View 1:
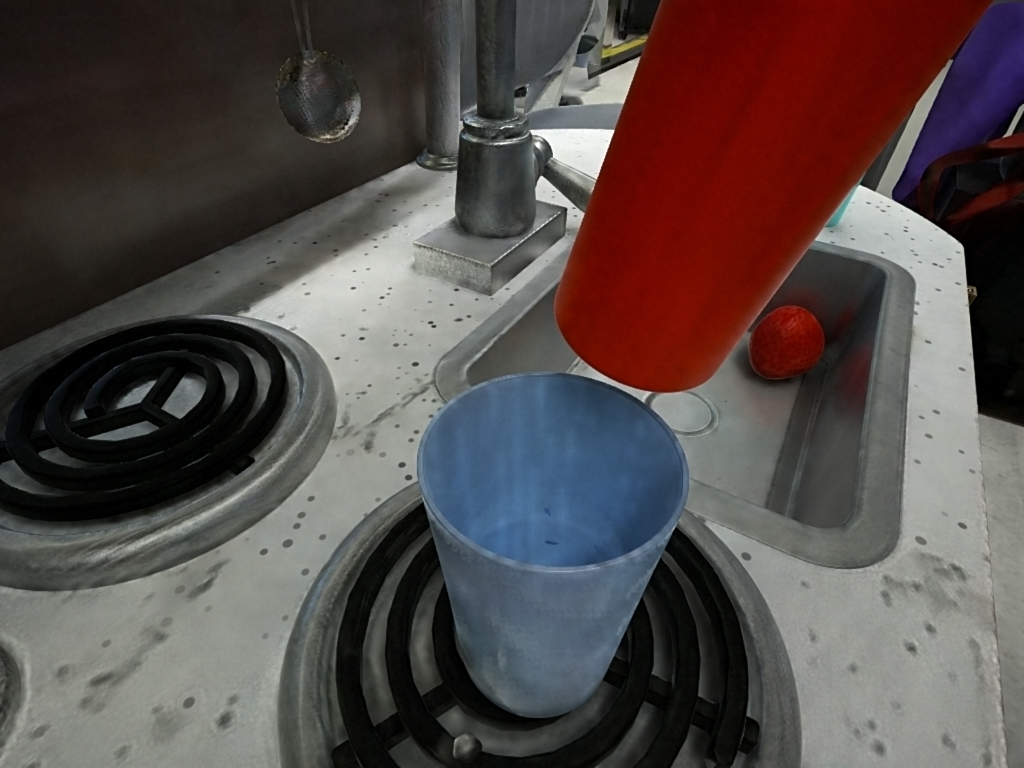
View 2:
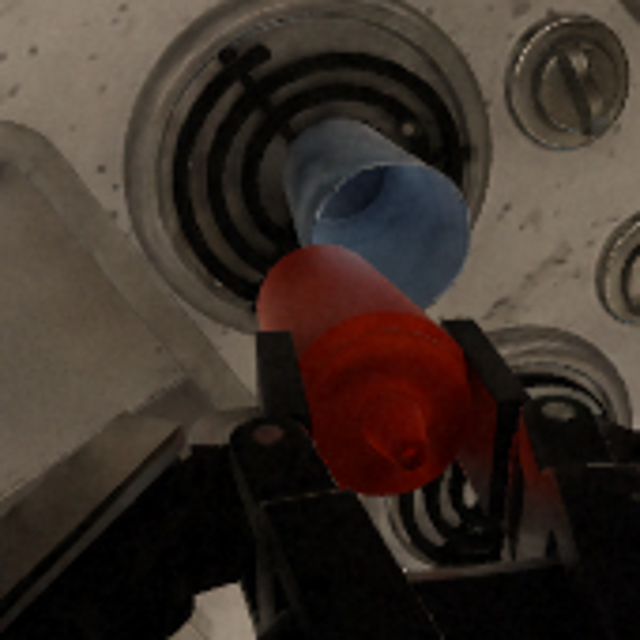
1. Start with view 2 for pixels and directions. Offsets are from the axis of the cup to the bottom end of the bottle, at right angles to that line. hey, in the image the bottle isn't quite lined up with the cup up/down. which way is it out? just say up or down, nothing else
down

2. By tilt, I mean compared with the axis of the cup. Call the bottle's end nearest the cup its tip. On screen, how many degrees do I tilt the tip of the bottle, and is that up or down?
13°, up

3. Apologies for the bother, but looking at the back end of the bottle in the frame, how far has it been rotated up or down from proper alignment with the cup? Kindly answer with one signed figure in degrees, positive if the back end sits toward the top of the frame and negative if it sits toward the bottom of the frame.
+13°

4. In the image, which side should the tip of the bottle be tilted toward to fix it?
Left

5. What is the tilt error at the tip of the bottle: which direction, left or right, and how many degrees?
Right, 6°

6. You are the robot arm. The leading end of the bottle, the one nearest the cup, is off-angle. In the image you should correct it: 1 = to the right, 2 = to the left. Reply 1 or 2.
2

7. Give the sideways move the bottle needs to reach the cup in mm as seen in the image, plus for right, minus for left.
+23.0 mm

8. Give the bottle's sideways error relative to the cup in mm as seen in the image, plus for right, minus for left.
-23.0 mm

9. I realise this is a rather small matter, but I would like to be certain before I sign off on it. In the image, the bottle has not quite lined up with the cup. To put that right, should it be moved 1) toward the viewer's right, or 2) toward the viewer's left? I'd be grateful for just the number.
1
